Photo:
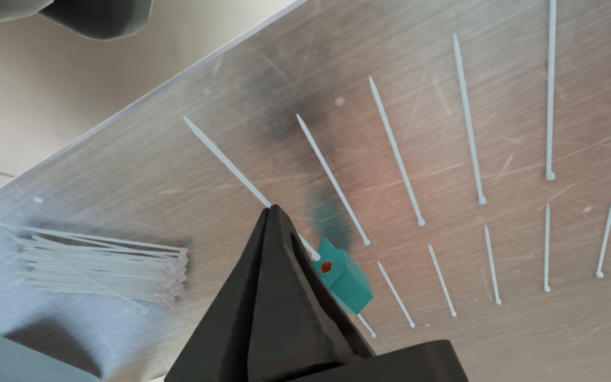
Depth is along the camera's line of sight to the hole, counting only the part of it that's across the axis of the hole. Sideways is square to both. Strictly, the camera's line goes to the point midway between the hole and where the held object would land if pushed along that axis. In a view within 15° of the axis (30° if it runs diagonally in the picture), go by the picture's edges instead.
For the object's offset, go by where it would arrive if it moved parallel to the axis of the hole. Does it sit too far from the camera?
No.
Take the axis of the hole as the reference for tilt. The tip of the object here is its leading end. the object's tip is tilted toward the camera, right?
no
